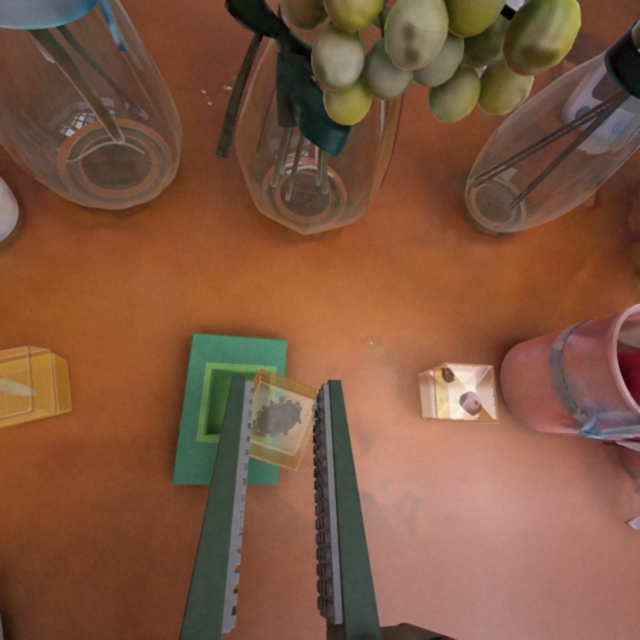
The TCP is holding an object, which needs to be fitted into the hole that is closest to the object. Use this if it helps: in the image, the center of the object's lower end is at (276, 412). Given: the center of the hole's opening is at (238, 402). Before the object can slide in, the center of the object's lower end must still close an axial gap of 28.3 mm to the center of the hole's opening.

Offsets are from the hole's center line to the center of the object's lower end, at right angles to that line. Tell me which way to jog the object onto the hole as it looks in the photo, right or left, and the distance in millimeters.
Left, 18 millimeters

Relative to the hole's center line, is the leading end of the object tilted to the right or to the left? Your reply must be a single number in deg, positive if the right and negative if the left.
0

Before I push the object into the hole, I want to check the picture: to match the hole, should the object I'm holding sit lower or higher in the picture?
higher

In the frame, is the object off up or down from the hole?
down

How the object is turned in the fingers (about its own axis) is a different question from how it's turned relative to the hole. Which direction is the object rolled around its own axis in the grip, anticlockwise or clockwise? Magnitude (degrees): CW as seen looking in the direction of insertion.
Clockwise, 17°

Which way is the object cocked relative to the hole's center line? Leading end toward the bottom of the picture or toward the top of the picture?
Up

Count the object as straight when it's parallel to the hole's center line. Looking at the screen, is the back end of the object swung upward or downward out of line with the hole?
downward

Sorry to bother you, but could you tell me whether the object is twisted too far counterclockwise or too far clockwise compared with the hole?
Clockwise

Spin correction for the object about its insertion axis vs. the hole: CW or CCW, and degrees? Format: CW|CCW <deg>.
CCW 17
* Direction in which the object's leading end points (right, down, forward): [-0.16, -0.08, 0.98]
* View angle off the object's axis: 20°
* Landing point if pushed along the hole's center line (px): (273, 412)
